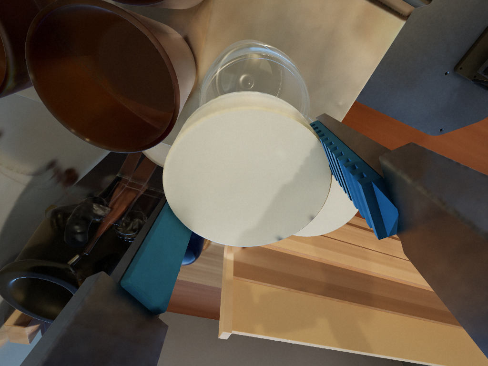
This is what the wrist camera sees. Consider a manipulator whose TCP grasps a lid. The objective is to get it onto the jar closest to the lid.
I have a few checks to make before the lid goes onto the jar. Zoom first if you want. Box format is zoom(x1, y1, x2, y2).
zoom(160, 0, 430, 270)
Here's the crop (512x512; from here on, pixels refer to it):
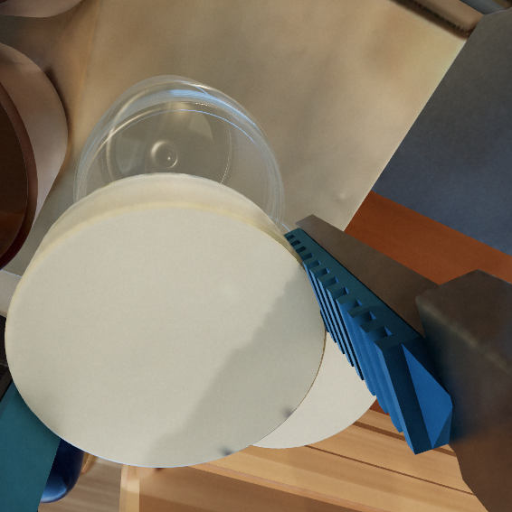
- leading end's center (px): (163, 311)
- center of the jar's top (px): (180, 220)
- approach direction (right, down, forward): [-0.02, -0.55, 0.83]
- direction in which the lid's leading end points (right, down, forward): [-0.03, -0.56, 0.83]
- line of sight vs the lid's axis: 29°
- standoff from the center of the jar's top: 26.1 mm
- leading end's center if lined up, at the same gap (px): (187, 257)
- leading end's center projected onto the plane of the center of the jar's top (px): (160, 266)

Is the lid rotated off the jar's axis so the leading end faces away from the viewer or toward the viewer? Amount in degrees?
toward, 1°

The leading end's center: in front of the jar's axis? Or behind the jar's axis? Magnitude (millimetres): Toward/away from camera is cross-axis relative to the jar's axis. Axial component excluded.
behind, 12.3 mm

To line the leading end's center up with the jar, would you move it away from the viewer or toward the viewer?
toward

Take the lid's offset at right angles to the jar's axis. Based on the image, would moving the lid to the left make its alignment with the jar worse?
Yes

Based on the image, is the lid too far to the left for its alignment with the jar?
Yes
